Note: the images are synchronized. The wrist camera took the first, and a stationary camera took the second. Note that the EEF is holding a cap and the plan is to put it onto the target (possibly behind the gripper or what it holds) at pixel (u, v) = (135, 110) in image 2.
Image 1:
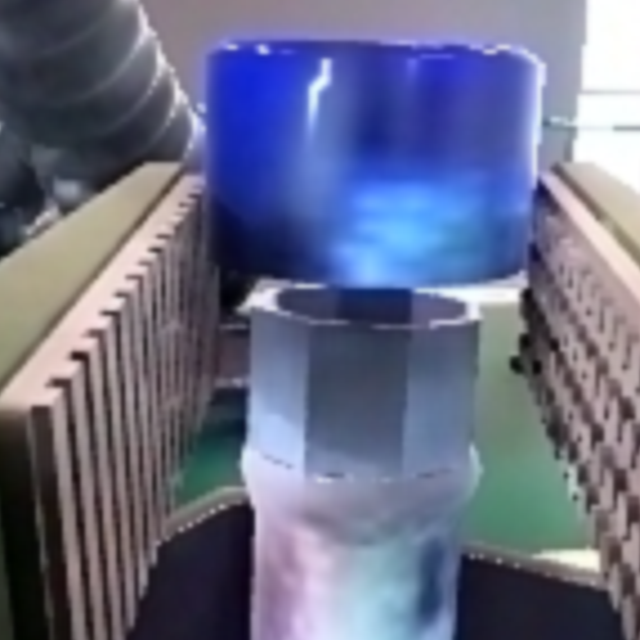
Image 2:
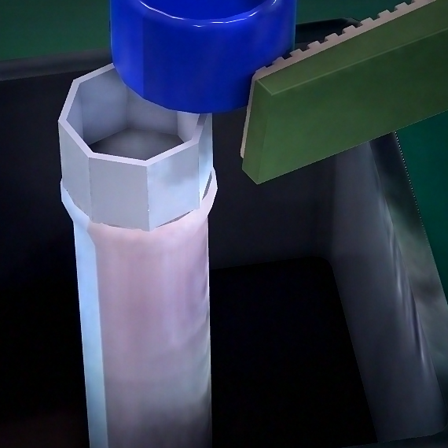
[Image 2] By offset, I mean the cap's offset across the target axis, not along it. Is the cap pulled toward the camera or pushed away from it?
pushed
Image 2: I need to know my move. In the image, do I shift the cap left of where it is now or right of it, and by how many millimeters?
Left of it, 13.0 mm
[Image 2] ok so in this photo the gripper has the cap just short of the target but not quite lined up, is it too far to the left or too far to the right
too far to the right
